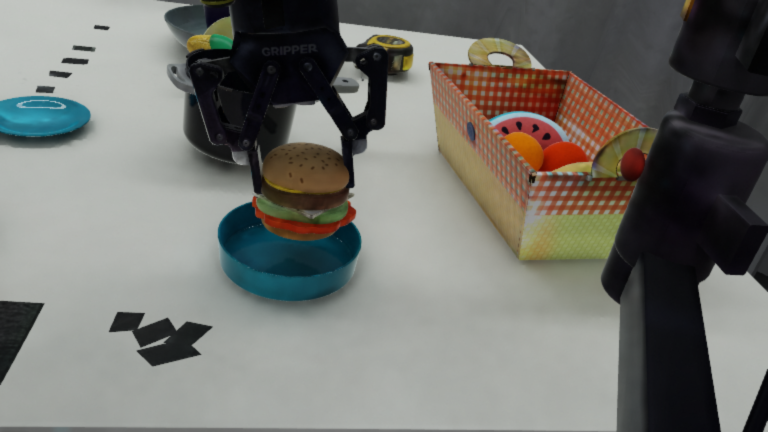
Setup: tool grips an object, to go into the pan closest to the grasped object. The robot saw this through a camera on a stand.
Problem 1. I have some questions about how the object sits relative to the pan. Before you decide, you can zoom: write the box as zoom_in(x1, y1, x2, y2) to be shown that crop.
zoom_in(190, 90, 480, 380)
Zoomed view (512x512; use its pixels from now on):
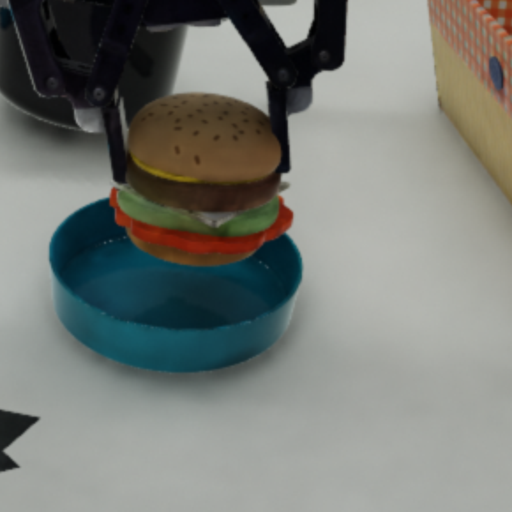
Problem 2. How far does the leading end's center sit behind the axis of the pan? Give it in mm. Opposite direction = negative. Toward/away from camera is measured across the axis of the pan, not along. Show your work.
Leading end at (193, 237), pan at (178, 254)
Gap along the axis ≈ 8.8 mm
Pushed straight in, it lands at (191, 253)
Its miss has a component of 2.8 px away from the viewer
Scale that way ≈ 1.21 px/mm
Offset = 2.8 / 1.21 = 2.3 mm
Answer: 2.3
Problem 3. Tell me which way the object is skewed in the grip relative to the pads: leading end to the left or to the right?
Left
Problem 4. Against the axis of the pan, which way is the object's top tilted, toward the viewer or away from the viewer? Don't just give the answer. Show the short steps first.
If it were straight, the object would be seen about 58° from end-on
It's seen about 63° from end-on
Its top leans 63 - 58 = 5° away from the viewer, so its leading end points toward the viewer
Answer: Away
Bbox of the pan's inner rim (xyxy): [52, 192, 298, 329]
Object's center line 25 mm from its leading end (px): (199, 187)
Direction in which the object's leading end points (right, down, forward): [-0.15, 0.89, 0.43]
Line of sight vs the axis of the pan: 57°
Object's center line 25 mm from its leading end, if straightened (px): (198, 189)
